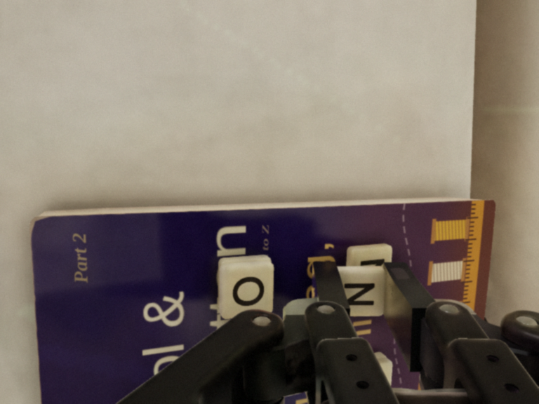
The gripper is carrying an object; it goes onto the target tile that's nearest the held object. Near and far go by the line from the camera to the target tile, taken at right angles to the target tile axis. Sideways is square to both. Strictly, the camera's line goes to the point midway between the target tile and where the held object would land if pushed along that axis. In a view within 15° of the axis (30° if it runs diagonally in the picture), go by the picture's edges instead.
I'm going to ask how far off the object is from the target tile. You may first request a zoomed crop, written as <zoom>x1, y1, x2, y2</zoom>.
<zoom>280, 200, 430, 350</zoom>
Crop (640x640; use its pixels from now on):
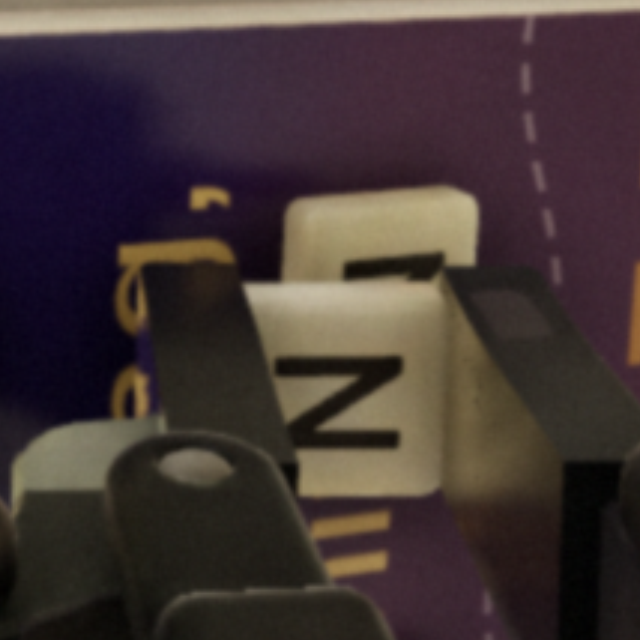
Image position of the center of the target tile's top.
(392, 300)
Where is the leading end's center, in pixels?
(329, 379)
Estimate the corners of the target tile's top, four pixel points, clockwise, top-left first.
(307, 209), (484, 193), (472, 387), (297, 409)
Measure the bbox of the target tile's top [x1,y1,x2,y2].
[297, 193, 484, 409]
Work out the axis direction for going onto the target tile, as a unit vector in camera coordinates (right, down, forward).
[-0.34, -0.15, 0.93]
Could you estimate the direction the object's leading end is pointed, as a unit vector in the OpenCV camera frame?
[0.03, -0.26, 0.97]
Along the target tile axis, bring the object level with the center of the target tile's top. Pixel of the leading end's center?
(294, 357)
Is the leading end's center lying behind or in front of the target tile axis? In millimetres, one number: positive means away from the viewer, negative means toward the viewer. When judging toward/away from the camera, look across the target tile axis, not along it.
-6.5
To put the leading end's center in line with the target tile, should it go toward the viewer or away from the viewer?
away
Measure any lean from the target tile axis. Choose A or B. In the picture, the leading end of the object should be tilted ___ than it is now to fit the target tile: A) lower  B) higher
A
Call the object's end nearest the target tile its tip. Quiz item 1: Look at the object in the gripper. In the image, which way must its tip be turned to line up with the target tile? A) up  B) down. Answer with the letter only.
B
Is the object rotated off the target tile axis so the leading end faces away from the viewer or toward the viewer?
away
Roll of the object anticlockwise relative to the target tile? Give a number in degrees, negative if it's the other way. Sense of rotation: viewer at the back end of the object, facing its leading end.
3
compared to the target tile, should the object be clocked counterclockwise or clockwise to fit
clockwise
